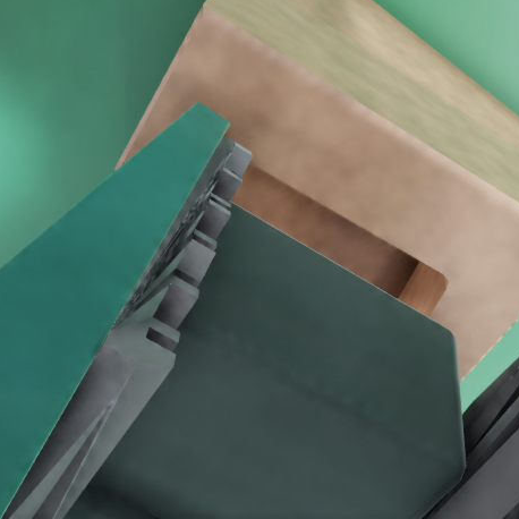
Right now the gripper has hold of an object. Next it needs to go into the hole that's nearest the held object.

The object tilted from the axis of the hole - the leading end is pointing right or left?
right
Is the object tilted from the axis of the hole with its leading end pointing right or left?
right
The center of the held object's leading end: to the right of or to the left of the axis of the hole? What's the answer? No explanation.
left
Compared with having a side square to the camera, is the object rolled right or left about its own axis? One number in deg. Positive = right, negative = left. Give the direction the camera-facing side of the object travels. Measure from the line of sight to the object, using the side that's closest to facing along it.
15
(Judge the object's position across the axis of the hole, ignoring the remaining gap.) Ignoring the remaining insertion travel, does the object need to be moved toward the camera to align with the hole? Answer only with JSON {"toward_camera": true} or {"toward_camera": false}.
{"toward_camera": false}
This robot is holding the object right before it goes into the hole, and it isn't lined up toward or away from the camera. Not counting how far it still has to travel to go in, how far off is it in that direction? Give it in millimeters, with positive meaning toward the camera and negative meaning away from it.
+4 mm
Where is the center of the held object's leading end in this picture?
(231, 409)
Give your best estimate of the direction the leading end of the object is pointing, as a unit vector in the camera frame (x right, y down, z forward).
[0.08, -0.49, 0.87]
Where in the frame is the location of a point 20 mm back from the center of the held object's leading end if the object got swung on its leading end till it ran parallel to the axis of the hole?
(210, 517)
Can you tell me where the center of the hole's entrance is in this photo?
(245, 360)
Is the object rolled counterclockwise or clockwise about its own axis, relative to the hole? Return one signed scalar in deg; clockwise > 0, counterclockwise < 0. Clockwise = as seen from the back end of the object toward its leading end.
0
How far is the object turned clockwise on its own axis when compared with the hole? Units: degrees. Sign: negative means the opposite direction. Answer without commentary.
0
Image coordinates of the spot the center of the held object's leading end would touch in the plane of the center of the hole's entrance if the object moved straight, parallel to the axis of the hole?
(244, 342)
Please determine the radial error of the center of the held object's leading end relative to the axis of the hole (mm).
4 mm
